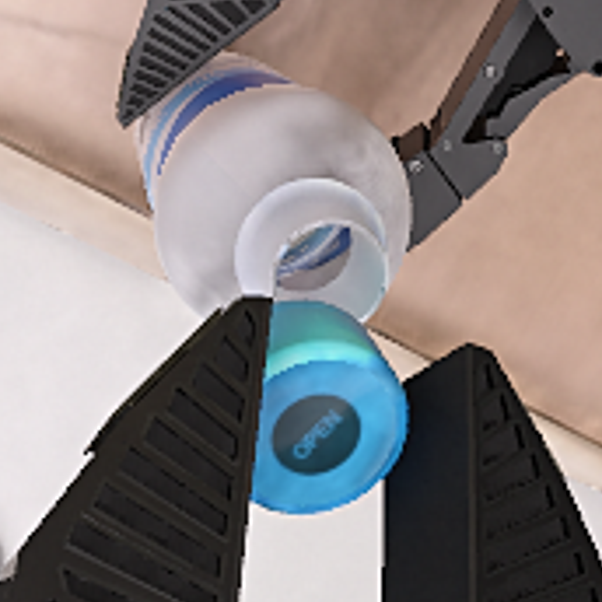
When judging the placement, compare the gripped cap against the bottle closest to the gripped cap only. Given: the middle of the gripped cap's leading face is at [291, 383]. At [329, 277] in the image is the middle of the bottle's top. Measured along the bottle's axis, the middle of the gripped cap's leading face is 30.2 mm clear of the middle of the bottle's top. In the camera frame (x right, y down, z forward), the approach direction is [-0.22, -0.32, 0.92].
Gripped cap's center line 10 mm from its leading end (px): [305, 412]
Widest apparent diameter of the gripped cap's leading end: 185 px
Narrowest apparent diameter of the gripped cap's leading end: 159 px
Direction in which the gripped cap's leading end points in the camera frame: [-0.25, -0.38, 0.89]
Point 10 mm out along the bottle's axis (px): [342, 293]
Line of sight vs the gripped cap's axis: 30.4 deg
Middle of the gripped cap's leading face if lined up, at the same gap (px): [371, 330]
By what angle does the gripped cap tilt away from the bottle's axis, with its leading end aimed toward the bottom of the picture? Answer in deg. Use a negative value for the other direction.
-3.5
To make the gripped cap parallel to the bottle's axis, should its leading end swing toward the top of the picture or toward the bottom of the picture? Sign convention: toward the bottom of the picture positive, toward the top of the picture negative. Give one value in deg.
3.5
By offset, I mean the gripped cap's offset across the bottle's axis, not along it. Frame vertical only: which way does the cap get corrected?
Toward the top
